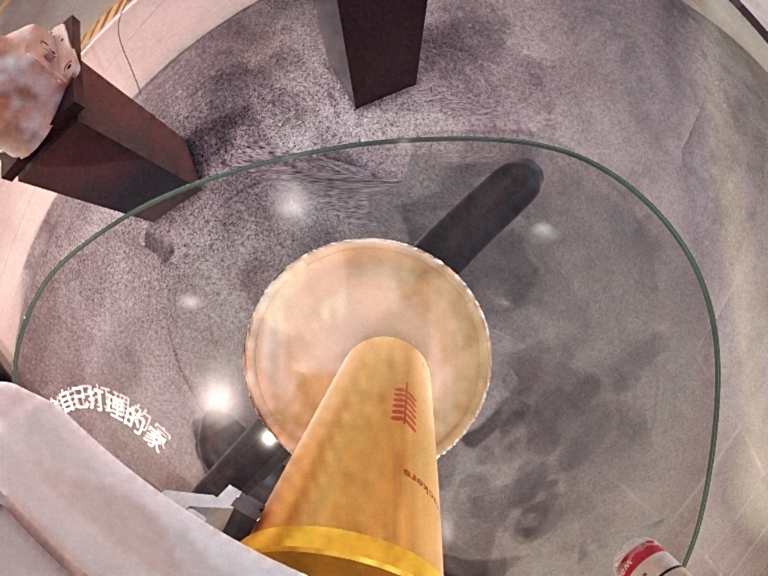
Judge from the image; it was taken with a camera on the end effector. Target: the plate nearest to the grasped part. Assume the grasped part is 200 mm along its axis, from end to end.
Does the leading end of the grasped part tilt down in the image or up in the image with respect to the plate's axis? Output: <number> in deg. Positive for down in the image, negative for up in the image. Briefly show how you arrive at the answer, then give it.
Leading end at (385, 377)
50 mm back along its center line: (379, 407)
If it were straight, that would be at (385, 395)
The difference has a component of 12.4 px down in the image
At about 1.49 px/mm, that's 12.4 / 1.49 = 8.3 mm
Its tail end leans asin(8.3 / 50) = 10° that way, so its leading end points up in the image
=> -10

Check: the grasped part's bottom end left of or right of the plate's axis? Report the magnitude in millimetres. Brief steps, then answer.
Leading end at (385, 377), plate at (365, 367)
Gap along the axis ≈ 6.3 mm
Pushed straight in, it lands at (385, 375)
Its miss has a component of 19.9 px right
Scale that way ≈ 1.29 px/mm
Offset = 19.9 / 1.29 = 15.4 mm
=> 15.4 mm right

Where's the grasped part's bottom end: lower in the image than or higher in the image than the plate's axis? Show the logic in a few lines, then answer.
Leading end at (385, 377), plate at (365, 367)
Gap along the axis ≈ 6.3 mm
Pushed straight in, it lands at (385, 375)
Its miss has a component of 8.7 px down in the image
Scale that way ≈ 1.25 px/mm
Offset = 8.7 / 1.25 = 7.0 mm
=> Lower

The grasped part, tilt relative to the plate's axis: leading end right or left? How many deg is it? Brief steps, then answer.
Leading end at (385, 377)
50 mm back along its center line: (379, 407)
If it were straight, that would be at (385, 395)
The difference has a component of 6.1 px left
At about 1.58 px/mm, that's 6.1 / 1.58 = 3.9 mm
Its tail end leans asin(3.9 / 50) = 4° that way, so its leading end points right
=> 4 degrees right

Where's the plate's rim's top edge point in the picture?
(365, 241)

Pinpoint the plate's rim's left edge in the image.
(246, 363)

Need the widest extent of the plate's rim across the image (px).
241

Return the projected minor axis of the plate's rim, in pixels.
232

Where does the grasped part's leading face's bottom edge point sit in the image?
(386, 416)

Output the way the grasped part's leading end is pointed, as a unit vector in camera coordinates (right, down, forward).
[0.08, -0.15, 0.98]

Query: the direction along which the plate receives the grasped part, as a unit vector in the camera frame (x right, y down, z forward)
[0.01, 0.01, 1.00]

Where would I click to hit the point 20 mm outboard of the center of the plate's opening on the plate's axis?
(364, 372)

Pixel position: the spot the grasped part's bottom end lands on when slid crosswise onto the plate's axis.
(365, 368)
